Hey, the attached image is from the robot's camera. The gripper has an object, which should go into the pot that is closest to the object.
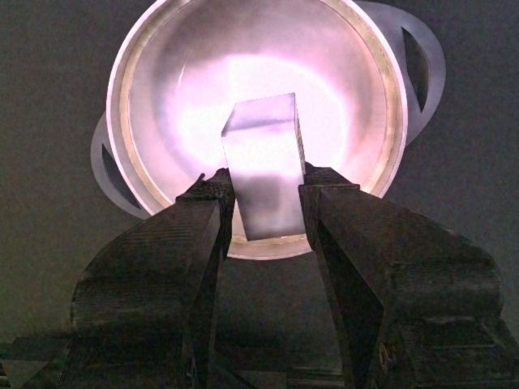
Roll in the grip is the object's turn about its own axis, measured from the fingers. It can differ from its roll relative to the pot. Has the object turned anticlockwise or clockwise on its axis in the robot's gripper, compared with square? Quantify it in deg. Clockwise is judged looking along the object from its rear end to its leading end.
anticlockwise, 10 deg
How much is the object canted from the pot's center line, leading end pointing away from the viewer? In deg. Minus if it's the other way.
-1
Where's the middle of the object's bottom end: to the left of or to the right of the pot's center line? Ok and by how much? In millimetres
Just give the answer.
right, 8 mm
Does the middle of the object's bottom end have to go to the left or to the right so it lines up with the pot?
left
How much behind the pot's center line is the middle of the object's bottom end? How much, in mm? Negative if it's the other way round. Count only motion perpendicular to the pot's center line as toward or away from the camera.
1
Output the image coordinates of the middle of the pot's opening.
[254, 136]
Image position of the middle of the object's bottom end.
[274, 145]
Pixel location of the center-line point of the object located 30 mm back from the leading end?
[270, 178]
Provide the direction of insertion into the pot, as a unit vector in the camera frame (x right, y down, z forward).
[0.06, -0.45, 0.89]
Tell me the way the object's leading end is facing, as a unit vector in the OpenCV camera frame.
[0.08, -0.47, 0.88]
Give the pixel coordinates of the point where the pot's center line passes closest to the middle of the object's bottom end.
[254, 139]
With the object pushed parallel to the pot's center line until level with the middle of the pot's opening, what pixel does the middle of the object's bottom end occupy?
[274, 142]
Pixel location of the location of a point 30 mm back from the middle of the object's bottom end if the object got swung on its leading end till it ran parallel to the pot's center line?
[272, 177]
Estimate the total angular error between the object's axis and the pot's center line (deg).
2 deg
